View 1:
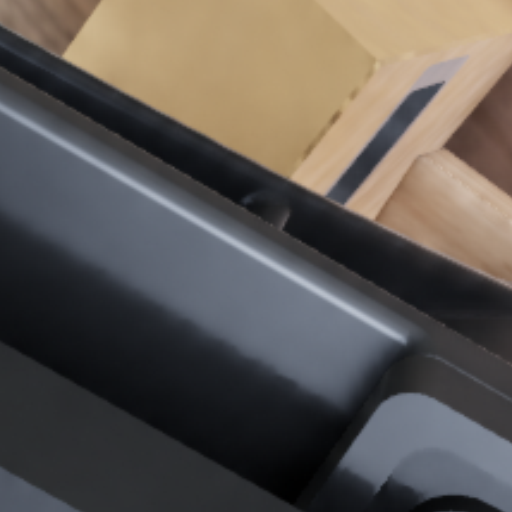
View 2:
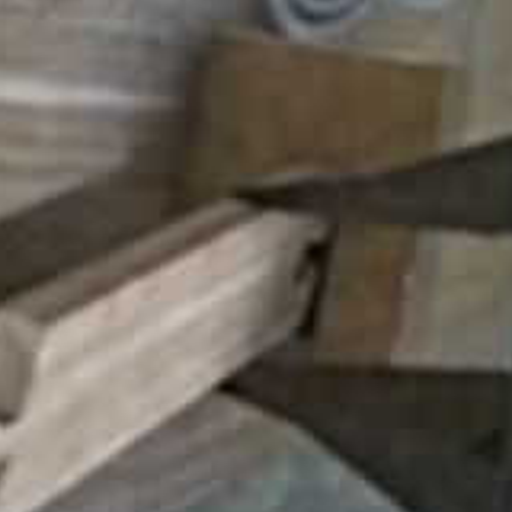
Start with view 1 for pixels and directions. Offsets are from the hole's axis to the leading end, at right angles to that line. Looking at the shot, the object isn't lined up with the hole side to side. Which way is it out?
Left

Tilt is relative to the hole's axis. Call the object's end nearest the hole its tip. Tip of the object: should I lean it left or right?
Right.

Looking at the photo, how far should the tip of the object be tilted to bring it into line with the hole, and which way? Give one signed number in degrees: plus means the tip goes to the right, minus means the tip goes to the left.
7°

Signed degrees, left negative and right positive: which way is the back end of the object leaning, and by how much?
+7°

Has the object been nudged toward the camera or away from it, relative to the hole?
Away from it

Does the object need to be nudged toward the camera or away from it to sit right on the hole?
Toward it

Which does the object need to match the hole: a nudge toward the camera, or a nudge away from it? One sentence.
It needs a nudge toward the camera.
